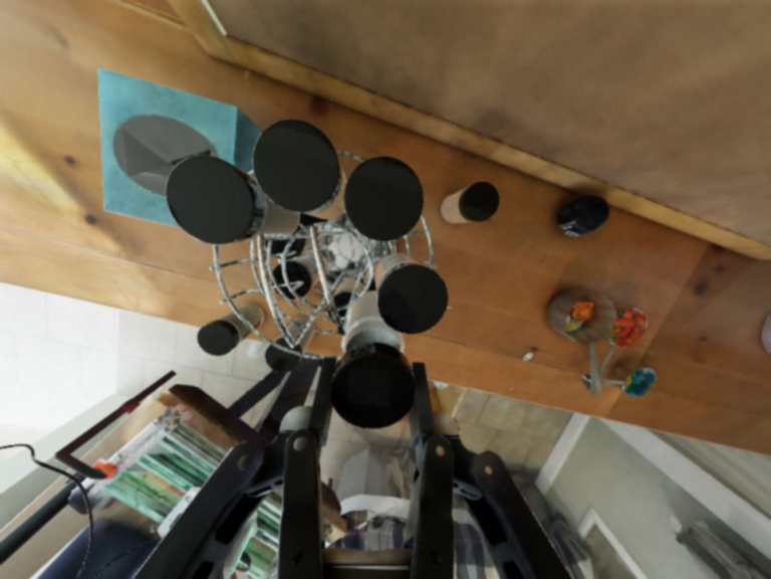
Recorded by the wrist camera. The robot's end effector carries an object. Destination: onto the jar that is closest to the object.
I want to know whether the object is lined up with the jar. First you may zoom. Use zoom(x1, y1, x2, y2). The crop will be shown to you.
zoom(300, 320, 460, 480)
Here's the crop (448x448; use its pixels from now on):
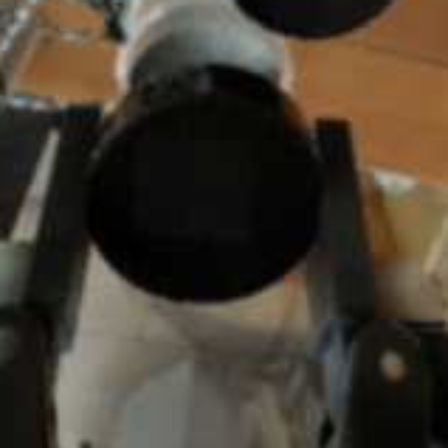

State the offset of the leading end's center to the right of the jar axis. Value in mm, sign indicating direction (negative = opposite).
-0.2

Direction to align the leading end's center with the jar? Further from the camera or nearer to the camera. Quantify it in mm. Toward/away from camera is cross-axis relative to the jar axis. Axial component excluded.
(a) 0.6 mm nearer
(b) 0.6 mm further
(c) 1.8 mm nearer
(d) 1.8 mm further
c

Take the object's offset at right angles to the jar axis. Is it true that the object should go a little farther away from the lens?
No
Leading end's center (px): (206, 164)
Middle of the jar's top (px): (205, 102)
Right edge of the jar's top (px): (292, 98)
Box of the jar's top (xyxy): [117, 21, 291, 177]
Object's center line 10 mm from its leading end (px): (206, 196)
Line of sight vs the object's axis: 34°
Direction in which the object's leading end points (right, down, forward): [-0.05, -0.22, 0.97]
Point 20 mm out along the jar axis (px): (206, 153)
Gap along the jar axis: 20.9 mm
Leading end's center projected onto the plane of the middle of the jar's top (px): (204, 109)
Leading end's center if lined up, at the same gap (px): (206, 156)
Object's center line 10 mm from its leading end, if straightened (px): (206, 197)
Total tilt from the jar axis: 1°
